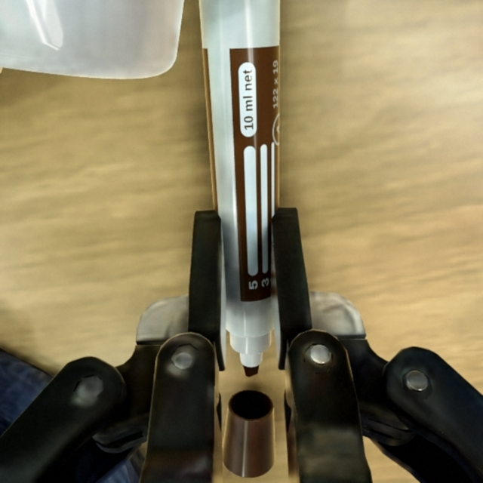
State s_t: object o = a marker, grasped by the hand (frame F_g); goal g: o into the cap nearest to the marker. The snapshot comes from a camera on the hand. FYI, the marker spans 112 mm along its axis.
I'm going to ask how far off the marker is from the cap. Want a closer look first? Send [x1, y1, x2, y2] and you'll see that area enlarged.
[150, 280, 340, 470]
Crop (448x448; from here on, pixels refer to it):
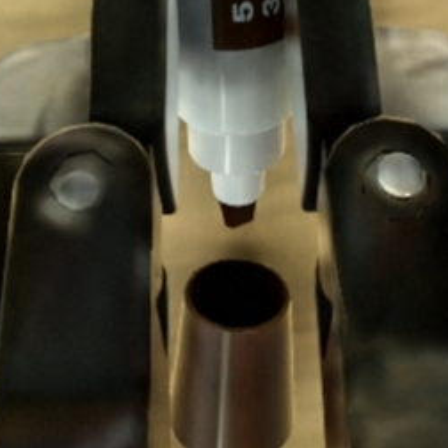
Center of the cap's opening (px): (237, 292)
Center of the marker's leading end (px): (241, 226)
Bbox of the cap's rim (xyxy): [188, 260, 286, 327]
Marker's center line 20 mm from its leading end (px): (237, 101)
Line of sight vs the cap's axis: 49°
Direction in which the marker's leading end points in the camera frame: [0.03, 0.91, 0.41]
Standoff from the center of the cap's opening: 0.0147 m
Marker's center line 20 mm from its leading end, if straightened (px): (248, 98)
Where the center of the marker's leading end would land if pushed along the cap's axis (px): (237, 312)
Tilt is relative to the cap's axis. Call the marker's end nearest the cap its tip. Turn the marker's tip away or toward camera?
toward
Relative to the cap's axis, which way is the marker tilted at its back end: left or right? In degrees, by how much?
4° left
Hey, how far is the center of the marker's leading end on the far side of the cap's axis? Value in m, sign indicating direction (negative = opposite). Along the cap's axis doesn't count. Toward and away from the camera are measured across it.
-0.0041
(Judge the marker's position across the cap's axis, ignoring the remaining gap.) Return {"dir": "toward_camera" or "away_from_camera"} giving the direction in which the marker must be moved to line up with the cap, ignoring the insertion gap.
{"dir": "away_from_camera"}
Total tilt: 4°
